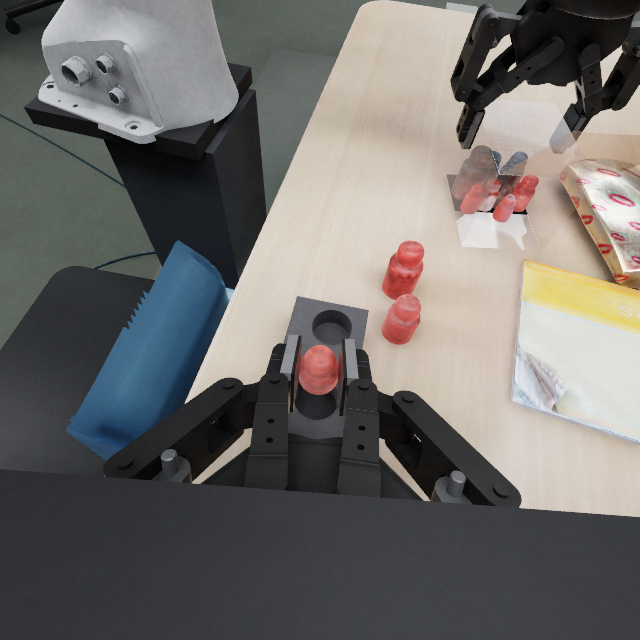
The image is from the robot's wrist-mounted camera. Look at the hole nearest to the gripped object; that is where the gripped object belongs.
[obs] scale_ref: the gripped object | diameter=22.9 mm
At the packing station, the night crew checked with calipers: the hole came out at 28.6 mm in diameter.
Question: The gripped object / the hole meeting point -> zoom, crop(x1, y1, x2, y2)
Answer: crop(250, 330, 370, 450)
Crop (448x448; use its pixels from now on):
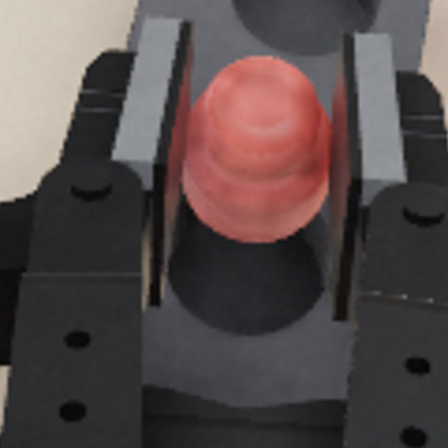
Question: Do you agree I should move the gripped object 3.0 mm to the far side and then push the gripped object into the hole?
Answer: Not yet. That move goes the wrong way. Swing the gripped object's tail end 5 degrees to the far side, pivoting on its lower end. Shift the gripped object 3.0 mm to the near side. Then slide it straight in.
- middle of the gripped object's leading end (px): x=255, y=170
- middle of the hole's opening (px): x=248, y=252
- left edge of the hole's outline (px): x=164, y=241
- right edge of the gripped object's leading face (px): x=329, y=179
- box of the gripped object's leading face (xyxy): [181, 101, 329, 243]
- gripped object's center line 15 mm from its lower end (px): x=258, y=138
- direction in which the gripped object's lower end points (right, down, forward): [-0.03, 0.44, 0.90]
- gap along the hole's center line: 27.4 mm
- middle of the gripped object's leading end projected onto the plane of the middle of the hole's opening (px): x=247, y=235
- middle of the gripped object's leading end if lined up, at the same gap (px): x=255, y=189
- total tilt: 5 degrees
